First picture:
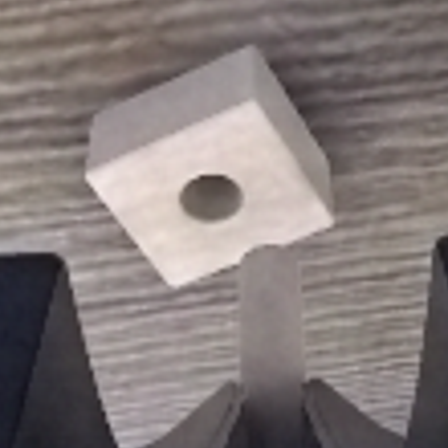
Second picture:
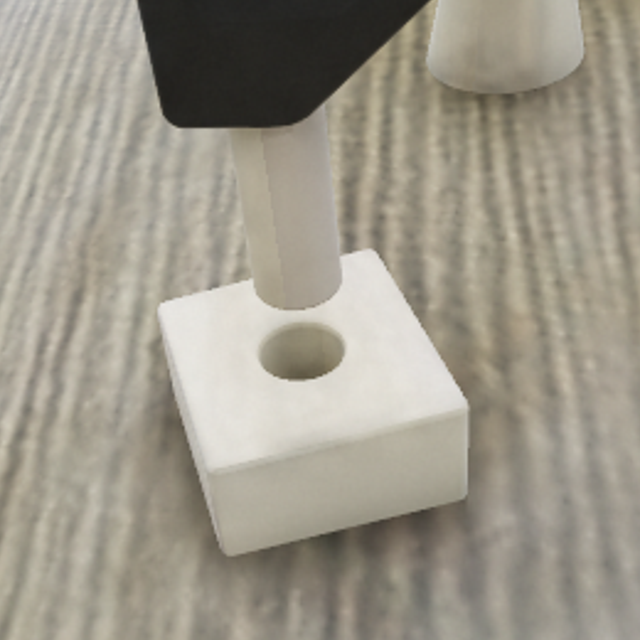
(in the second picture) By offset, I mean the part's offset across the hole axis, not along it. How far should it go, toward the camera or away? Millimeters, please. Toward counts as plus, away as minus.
-9 mm
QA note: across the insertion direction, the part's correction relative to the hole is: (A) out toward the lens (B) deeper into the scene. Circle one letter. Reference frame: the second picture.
B
